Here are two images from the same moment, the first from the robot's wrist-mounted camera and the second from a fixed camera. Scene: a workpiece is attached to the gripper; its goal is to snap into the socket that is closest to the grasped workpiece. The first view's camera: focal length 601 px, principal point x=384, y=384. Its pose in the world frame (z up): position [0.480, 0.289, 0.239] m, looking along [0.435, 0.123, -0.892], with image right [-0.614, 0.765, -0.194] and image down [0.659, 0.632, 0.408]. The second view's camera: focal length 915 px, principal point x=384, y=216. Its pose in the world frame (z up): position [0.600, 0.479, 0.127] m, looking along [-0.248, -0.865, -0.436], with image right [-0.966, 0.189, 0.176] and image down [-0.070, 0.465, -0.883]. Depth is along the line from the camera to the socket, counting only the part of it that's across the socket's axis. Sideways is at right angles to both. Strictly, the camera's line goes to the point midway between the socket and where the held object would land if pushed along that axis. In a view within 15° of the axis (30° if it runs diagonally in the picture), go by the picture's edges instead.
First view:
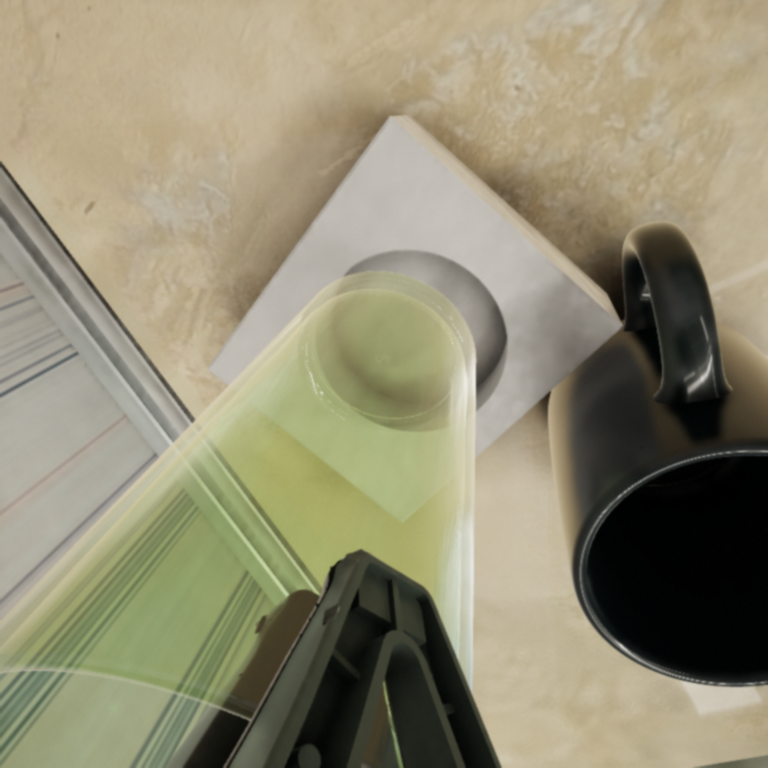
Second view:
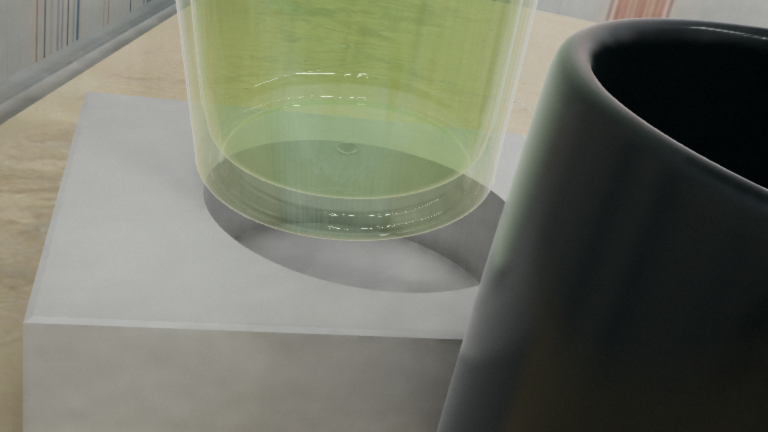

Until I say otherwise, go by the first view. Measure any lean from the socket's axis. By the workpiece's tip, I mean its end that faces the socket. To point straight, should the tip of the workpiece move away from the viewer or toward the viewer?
away

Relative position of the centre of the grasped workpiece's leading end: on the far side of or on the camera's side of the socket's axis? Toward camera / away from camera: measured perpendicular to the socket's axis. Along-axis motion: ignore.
Far side
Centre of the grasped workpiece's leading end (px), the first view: x=385, y=354
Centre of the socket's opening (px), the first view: x=408, y=346
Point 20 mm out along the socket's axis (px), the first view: x=398, y=368
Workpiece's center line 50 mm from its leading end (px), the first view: x=347, y=446
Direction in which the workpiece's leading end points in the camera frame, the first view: [0.21, -0.54, 0.82]
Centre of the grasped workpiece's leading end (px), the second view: x=346, y=162
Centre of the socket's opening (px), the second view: x=367, y=205
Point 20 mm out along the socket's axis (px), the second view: x=384, y=115
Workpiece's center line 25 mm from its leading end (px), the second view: x=353, y=48
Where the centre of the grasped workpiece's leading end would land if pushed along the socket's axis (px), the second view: x=341, y=193
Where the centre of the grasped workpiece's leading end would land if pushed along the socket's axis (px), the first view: x=389, y=347

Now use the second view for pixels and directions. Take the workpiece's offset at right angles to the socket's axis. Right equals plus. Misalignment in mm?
-6 mm

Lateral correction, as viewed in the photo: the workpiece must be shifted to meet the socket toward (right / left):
Right
